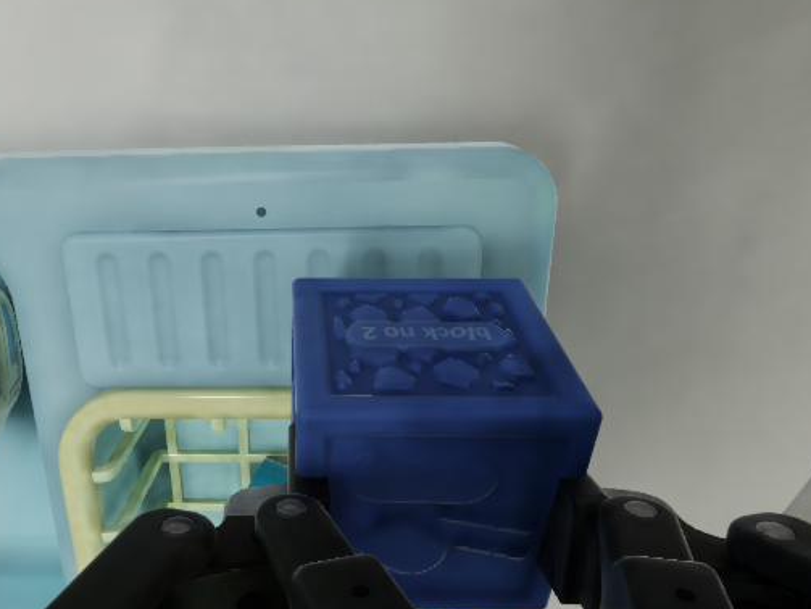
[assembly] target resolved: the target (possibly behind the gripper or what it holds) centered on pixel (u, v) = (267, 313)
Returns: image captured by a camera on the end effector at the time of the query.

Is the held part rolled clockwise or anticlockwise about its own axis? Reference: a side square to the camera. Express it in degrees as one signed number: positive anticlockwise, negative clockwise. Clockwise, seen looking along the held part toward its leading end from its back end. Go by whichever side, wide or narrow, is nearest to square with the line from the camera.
-16.0

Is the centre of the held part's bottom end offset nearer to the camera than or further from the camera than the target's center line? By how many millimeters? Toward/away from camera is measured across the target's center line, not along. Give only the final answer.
Further, 0.6 mm

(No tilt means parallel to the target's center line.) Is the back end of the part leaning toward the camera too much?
No

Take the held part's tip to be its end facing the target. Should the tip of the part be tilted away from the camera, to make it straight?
Yes

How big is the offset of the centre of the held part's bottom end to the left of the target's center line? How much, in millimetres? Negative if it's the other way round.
-36.4

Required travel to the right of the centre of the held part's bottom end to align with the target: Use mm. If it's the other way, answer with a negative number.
-36.4

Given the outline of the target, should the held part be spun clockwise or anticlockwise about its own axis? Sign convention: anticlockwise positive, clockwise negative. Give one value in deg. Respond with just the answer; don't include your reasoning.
2.8

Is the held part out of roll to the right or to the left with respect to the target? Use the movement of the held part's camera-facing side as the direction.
Right

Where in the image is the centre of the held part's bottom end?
[397, 369]

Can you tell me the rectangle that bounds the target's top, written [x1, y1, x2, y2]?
[56, 224, 483, 390]

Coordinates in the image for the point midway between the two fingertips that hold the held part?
[411, 456]

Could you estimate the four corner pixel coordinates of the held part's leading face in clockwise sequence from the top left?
[292, 275], [524, 275], [487, 451], [289, 450]

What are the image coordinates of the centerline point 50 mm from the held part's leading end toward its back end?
[430, 510]

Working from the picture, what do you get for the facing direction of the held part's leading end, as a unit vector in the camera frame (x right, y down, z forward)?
[0.02, -0.55, 0.83]

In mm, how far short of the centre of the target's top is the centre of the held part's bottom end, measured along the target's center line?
38.8 mm

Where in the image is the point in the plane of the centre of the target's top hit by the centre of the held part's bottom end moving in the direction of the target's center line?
[388, 319]

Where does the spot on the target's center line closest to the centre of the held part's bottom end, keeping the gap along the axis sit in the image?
[254, 362]
